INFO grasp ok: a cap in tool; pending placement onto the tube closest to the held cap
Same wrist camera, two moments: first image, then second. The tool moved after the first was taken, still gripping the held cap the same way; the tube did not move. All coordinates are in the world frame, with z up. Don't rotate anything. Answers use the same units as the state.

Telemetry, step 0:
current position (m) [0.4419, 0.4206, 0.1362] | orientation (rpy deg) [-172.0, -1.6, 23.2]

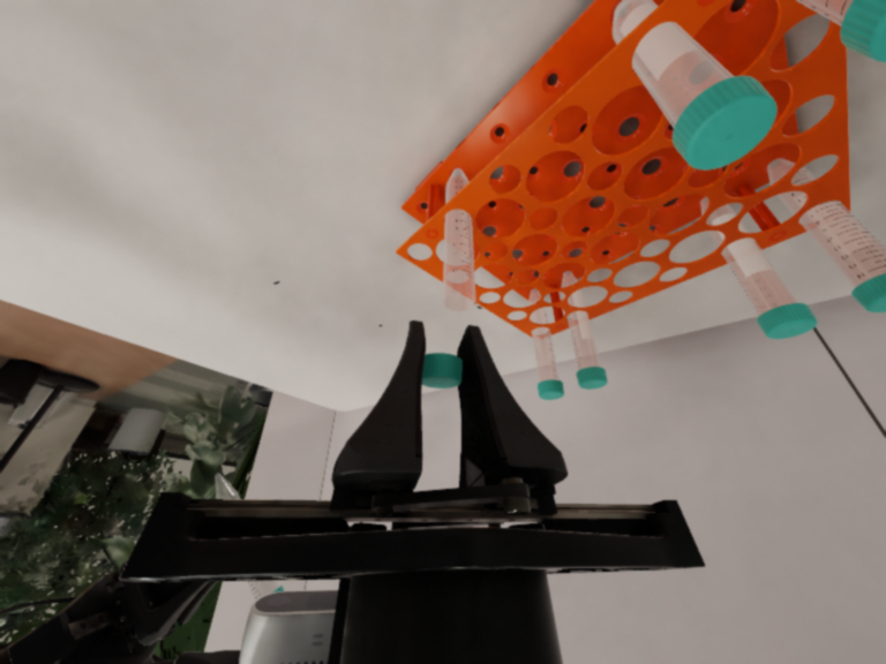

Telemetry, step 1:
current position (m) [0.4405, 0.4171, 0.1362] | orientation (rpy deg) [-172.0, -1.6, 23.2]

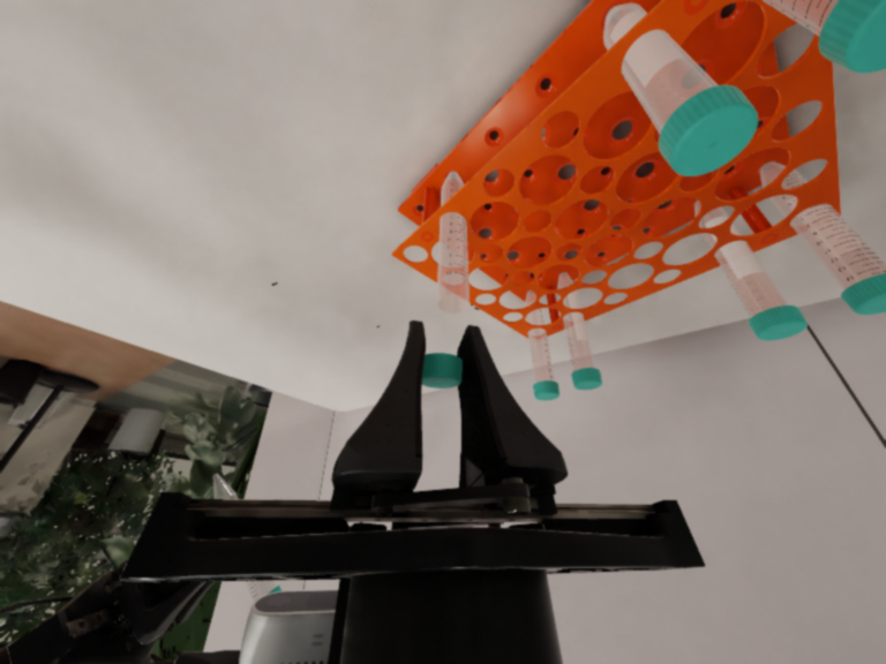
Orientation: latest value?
[-172.0, -1.6, 23.2]
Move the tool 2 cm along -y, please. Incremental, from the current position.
[0.0000, -0.0200, 0.0000]
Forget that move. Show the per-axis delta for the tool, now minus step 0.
[-0.0014, -0.0035, 0.0000]
